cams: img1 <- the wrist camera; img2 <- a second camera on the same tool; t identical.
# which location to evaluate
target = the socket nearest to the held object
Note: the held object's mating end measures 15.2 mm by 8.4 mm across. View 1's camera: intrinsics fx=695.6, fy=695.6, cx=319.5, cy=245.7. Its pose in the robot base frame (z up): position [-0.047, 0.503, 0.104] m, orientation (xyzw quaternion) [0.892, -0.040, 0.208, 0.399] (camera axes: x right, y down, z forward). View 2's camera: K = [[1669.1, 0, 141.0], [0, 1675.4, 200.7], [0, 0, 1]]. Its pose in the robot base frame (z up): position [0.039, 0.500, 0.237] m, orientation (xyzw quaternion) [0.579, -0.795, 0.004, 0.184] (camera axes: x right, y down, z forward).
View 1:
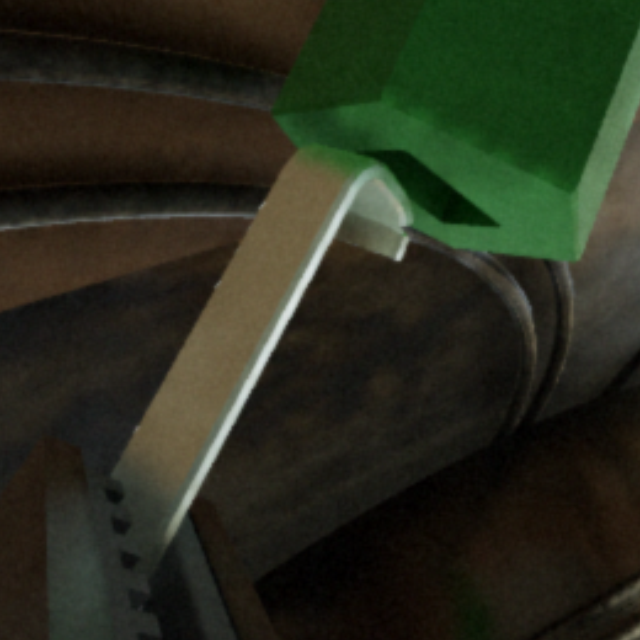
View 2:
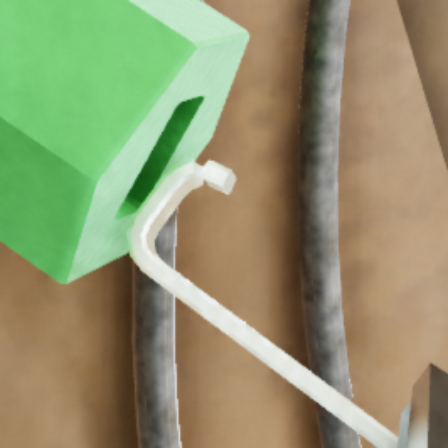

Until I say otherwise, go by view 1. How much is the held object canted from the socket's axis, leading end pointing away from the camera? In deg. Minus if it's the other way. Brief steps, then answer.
Leading end at (367, 172)
30 mm back along its center line: (226, 436)
If it were straight, that would be at (243, 444)
The difference has a component of 0.2 px closer to the camera
At about 1.31 px/mm, that's 0.2 / 1.31 = 0.2 mm
Its back end leans asin(0.2 / 30) = 0° that way
So: 0

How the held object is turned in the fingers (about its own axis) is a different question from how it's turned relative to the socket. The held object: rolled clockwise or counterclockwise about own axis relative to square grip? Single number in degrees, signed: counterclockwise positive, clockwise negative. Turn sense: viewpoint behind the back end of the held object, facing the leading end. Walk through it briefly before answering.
Across its leading end, its midline runs from (336, 163) to (401, 181)
Square in the fingers, that would run from (345, 172) to (391, 171)
So it's rolled about 24° clockwise
So: -24

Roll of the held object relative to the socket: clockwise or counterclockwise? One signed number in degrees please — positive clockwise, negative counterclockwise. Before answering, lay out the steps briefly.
Across its leading end, its midline runs from (336, 163) to (401, 181)
Matched to the socket, that would run from (344, 171) to (393, 173)
So it's rolled about 21° clockwise
So: 21

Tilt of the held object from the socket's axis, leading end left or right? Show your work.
Leading end at (367, 172)
30 mm back along its center line: (226, 436)
If it were straight, that would be at (243, 444)
The difference has a component of 18.4 px left
At about 10.42 px/mm, that's 18.4 / 10.42 = 1.8 mm
Its back end leans asin(1.8 / 30) = 3° that way, so its leading end points right
So: right

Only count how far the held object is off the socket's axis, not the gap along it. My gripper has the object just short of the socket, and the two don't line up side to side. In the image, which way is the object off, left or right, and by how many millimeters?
Left, 6.3 mm

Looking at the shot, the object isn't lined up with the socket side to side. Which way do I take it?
Right
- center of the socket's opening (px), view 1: (425, 190)
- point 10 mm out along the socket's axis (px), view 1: (388, 276)
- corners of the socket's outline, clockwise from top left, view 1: (345, 151), (404, 149), (504, 228), (442, 223)
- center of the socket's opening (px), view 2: (159, 157)
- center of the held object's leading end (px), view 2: (153, 197)
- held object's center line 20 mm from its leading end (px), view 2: (293, 300)
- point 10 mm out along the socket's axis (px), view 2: (231, 206)
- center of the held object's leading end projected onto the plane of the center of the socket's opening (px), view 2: (147, 193)
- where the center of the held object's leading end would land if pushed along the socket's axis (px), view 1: (371, 164)

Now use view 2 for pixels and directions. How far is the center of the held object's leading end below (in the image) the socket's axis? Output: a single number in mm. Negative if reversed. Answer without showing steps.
4.1

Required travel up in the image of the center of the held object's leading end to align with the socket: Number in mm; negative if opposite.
4.1
